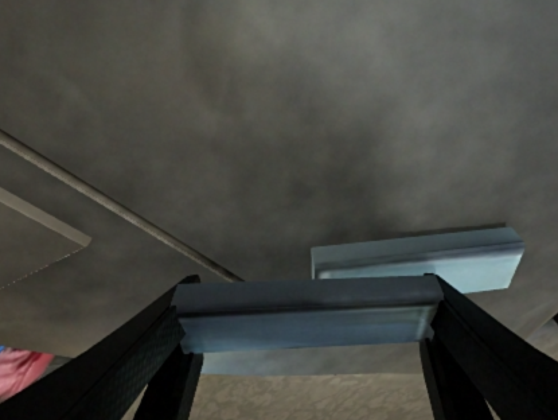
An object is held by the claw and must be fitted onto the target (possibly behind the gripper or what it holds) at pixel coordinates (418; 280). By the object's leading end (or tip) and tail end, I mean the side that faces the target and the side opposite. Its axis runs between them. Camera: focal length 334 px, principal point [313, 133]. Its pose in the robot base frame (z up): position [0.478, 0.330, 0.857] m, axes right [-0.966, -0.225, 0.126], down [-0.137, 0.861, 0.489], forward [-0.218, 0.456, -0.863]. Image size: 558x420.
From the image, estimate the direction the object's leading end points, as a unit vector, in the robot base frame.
[-0.08, -0.01, -1.00]
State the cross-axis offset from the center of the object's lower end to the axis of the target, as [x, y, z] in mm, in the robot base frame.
[-30.8, -5.9, 0.0]
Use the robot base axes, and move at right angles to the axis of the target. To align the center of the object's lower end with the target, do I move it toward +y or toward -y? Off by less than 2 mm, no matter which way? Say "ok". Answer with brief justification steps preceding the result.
Move to the right ≈ 30.0 mm, along [-0.88, -0.47, 0.00]
Move further from the camera ≈ 9.2 mm, along [-0.47, 0.88, 0.00]
y: 30.0 × -0.47 + 9.2 × 0.88 = -6.0 mm
Answer: -y
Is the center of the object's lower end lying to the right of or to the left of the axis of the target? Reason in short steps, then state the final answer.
Leading end at [308, 302], target at [418, 280]
Gap along the axis ≈ 3.6 mm
Pushed straight on, it lands at [306, 289]
Its miss has a component of 110.0 px to the left
Scale that way ≈ 3.67 px/mm
Offset = 110.0 / 3.67 = 30.0 mm
Answer: Left
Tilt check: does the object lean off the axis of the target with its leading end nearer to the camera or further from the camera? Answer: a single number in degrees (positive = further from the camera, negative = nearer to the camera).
2
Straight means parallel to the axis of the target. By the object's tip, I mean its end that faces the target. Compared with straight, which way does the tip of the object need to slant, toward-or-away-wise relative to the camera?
Toward the camera
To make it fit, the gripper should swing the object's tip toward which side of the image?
Left
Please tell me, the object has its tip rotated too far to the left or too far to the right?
Too far to the right.
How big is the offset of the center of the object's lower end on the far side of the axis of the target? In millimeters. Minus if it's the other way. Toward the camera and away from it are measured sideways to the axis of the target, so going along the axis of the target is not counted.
-9.2
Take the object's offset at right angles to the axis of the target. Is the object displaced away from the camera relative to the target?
No
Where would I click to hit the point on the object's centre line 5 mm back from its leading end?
[309, 321]
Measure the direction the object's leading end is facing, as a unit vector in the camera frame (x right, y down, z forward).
[-0.05, -0.48, 0.87]
